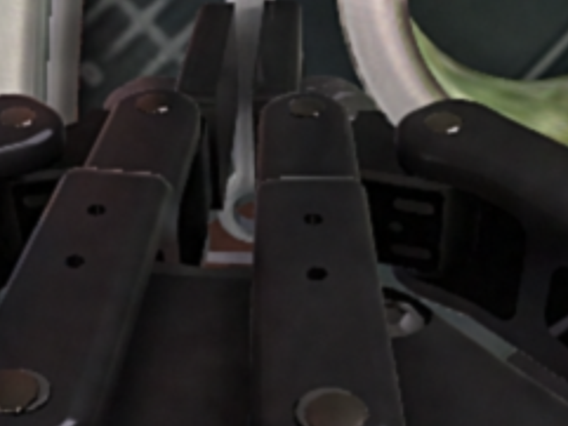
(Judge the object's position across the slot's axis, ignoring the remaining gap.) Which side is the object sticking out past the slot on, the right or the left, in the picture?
right

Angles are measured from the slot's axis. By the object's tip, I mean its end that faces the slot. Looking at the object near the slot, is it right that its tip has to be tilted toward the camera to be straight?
Yes

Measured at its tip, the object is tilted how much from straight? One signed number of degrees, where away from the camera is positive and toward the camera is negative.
+10°

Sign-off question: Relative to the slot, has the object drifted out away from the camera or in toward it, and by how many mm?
In toward the camera, 10.6 mm
